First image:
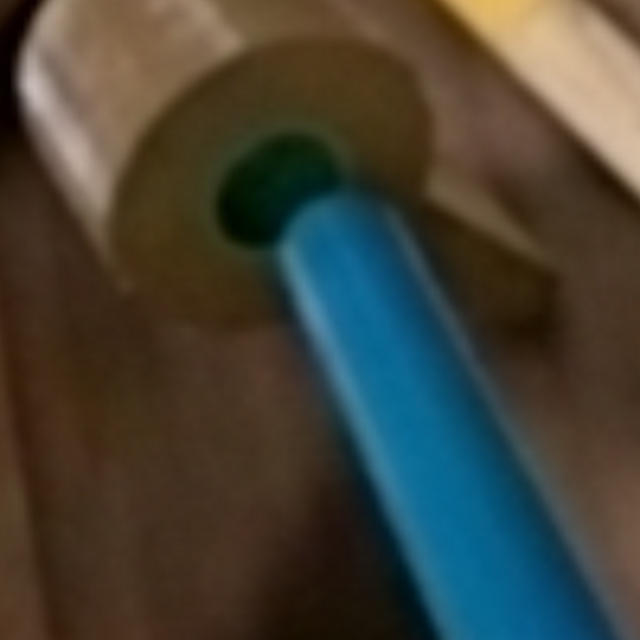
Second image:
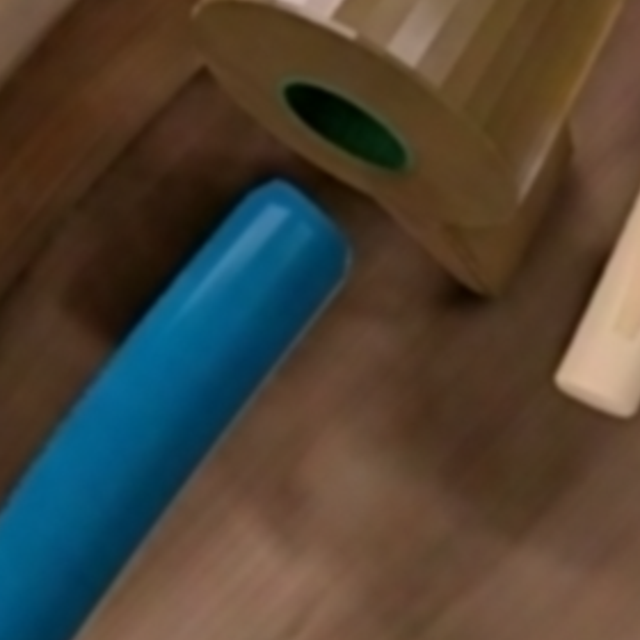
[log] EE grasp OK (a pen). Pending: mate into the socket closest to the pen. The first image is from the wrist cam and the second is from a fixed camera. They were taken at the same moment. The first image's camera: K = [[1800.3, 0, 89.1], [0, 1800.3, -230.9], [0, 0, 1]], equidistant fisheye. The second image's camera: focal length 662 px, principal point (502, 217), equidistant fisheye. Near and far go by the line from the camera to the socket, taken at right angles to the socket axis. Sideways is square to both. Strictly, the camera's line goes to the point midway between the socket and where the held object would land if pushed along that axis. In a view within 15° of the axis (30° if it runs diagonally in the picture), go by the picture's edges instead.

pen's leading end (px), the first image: (332, 232)
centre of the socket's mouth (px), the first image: (277, 191)
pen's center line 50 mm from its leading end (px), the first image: (460, 499)
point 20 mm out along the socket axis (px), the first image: (346, 281)
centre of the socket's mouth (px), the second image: (343, 127)
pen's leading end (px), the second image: (313, 215)
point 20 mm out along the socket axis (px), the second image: (257, 269)
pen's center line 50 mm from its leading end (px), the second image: (52, 549)
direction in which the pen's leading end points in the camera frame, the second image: [0.54, -0.73, 0.43]
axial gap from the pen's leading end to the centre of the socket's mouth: 11.2 mm
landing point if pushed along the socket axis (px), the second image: (360, 137)
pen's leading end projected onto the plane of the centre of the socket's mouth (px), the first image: (294, 183)

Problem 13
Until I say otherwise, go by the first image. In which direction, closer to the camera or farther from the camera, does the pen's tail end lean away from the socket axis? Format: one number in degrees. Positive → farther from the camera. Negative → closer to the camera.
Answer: -7.9

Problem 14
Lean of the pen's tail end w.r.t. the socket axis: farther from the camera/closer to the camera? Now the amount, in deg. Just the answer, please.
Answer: closer, 7.9 deg

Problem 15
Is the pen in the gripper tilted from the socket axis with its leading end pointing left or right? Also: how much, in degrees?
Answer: right, 7.6 deg

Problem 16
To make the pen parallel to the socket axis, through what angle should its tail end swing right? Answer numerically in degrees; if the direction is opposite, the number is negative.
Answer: 7.6
